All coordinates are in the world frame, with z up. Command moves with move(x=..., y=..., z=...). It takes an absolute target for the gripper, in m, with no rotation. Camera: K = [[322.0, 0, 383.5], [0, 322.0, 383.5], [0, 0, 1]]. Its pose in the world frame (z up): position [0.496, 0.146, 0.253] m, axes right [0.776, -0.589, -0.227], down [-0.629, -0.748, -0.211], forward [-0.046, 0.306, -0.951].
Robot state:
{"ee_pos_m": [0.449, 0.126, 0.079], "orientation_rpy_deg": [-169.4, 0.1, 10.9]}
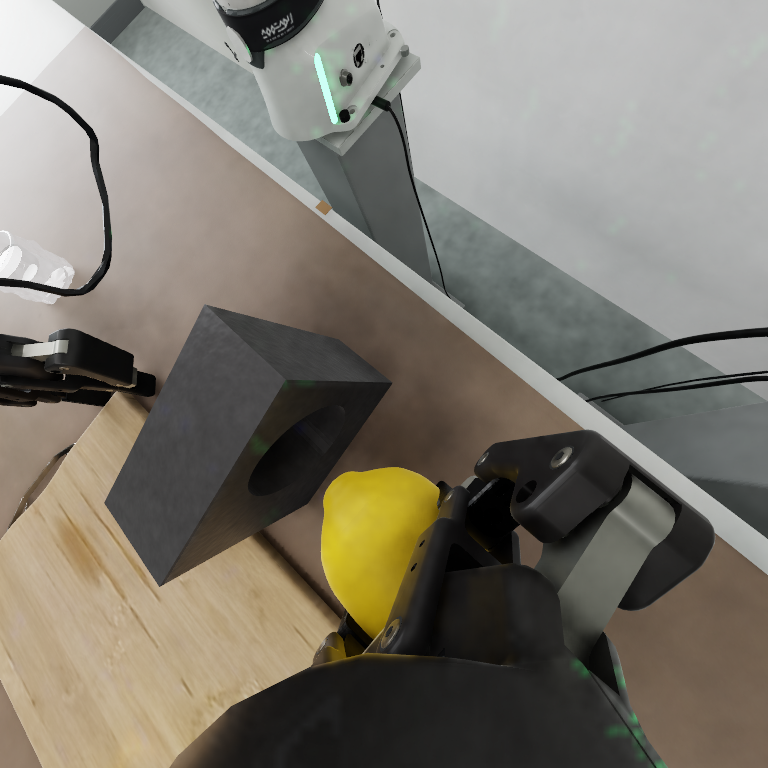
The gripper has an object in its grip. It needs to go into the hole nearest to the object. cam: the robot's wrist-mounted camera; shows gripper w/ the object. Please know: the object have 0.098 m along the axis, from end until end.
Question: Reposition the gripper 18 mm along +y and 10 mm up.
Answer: move(x=0.449, y=0.144, z=0.089)

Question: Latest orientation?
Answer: [-169.4, 0.1, 10.9]
